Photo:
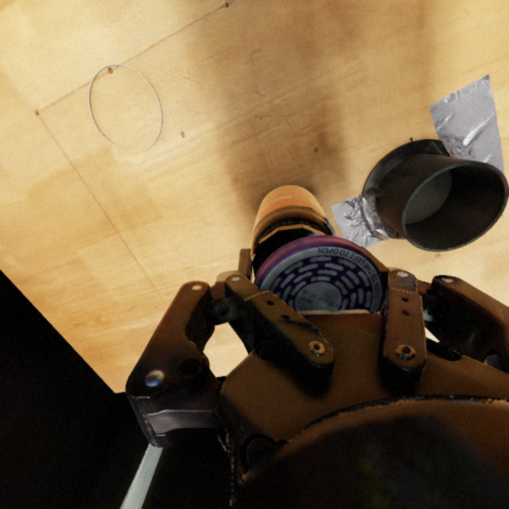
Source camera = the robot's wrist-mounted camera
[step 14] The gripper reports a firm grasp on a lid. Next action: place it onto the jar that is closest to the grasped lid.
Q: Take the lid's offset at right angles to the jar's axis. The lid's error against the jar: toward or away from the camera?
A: Toward

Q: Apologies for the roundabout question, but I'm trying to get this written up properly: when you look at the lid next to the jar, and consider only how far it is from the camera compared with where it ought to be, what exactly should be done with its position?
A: Move it farther from the camera

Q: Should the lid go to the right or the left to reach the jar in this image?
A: The left

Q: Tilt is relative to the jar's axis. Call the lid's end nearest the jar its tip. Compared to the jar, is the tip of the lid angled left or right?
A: Left.

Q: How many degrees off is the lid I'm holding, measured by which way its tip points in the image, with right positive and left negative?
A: -7°

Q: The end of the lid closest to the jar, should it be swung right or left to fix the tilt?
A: It should be swung right.
